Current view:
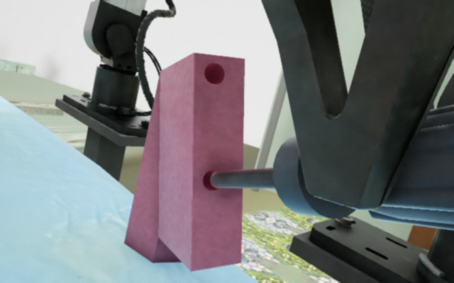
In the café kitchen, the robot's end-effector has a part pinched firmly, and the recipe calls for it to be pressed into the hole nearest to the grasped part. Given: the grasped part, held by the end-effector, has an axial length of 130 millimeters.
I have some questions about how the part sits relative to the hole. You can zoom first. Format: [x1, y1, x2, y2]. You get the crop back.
[170, 140, 270, 240]
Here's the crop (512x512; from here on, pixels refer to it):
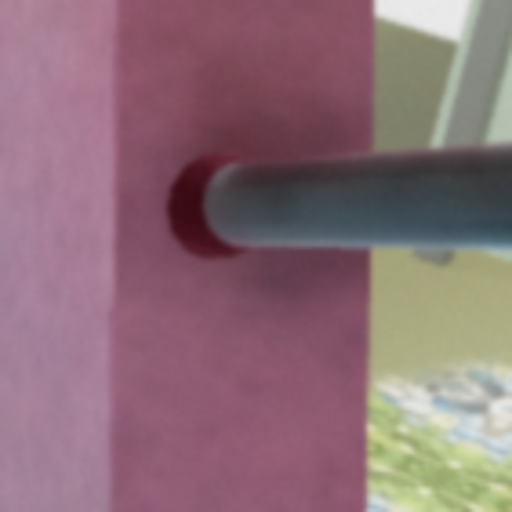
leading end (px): [233, 204]
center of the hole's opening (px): [219, 206]
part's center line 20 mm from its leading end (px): [353, 200]
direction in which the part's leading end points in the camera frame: [-0.43, 0.11, 0.89]
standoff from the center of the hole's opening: 2.1 mm
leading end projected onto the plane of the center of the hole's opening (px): [222, 200]
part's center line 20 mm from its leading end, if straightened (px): [354, 243]
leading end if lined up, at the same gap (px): [230, 209]

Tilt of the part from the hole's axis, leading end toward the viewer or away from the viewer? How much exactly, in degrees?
3 degrees away

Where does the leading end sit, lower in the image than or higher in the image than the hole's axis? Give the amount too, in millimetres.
0.5 mm higher

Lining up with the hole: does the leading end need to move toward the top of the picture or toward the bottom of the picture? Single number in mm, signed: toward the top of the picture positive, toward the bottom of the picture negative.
-0.5

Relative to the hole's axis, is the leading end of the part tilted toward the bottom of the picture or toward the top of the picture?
down
